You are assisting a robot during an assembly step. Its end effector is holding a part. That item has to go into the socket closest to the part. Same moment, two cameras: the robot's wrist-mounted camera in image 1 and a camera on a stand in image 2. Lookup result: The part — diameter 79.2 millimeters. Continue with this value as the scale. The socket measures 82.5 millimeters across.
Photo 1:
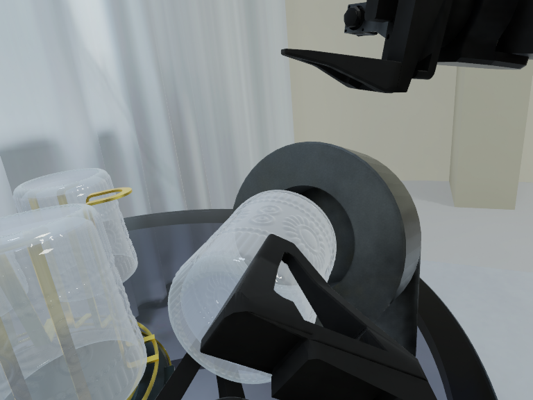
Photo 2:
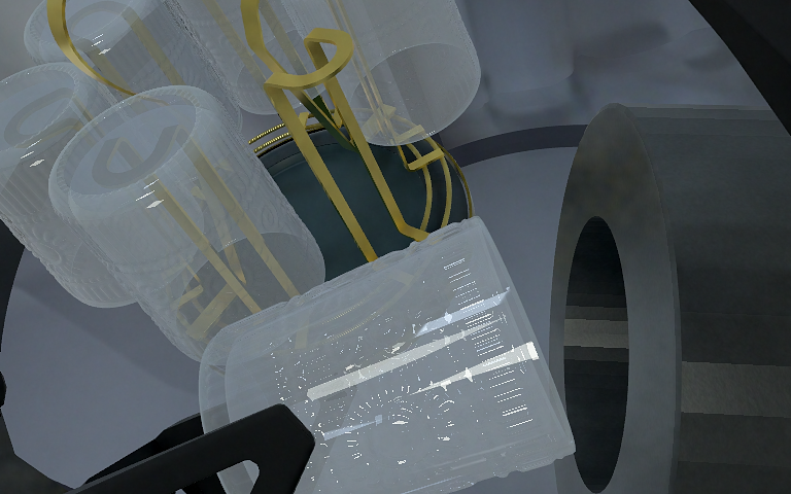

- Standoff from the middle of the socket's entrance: 20 mm
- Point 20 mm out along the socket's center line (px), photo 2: (524, 347)
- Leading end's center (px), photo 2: (524, 329)
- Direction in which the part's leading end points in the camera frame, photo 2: [0.92, -0.37, -0.08]
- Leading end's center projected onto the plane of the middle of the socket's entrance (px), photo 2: (587, 332)
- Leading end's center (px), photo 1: (281, 240)
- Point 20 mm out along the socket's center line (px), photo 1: (288, 242)
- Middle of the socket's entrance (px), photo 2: (589, 350)

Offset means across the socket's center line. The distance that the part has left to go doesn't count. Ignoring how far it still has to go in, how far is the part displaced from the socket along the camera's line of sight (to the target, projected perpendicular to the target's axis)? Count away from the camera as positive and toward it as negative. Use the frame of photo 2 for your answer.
+3 mm

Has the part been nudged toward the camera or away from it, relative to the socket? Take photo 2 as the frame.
Away from it
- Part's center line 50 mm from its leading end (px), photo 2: (378, 385)
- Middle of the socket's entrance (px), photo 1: (302, 239)
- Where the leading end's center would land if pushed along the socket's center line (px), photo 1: (295, 237)
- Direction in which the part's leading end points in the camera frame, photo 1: [0.29, -0.30, 0.91]

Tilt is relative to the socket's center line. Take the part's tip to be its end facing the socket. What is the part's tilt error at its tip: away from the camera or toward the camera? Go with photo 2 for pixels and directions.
The tip is off by 5° toward the camera.

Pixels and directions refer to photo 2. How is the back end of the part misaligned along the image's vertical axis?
Tilted down

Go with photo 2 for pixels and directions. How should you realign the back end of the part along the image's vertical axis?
Tilt it up
